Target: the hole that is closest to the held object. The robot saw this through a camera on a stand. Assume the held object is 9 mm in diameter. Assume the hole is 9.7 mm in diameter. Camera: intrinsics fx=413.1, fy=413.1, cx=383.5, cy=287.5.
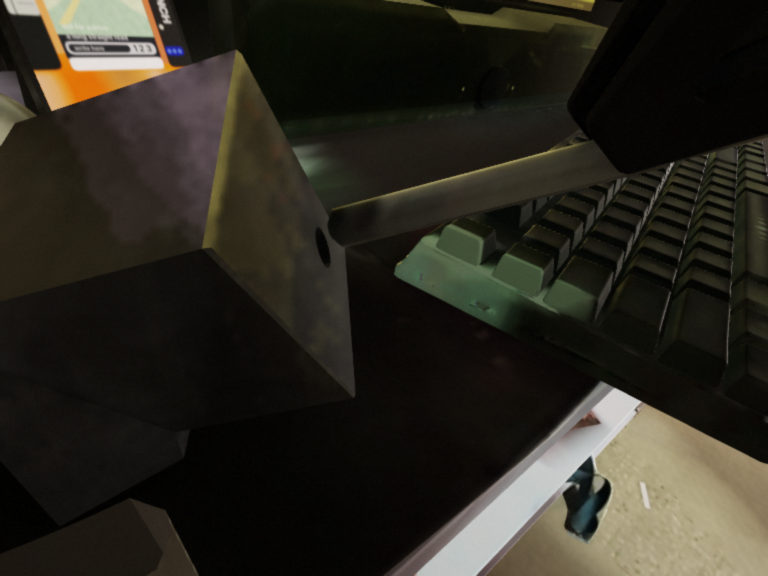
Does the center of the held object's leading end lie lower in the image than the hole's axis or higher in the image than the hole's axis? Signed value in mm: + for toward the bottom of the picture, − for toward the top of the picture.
-3
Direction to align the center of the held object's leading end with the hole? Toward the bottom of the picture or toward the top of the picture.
down
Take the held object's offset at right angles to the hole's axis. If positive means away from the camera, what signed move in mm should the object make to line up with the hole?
+1 mm
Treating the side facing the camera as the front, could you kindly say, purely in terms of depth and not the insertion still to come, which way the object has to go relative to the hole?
Toward the back
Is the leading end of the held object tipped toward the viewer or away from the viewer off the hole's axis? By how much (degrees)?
0°
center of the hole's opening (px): [323, 247]
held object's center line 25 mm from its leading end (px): [438, 202]
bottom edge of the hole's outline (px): [328, 267]
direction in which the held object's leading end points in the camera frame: [-0.96, 0.22, 0.15]
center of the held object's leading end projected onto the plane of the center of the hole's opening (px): [317, 233]
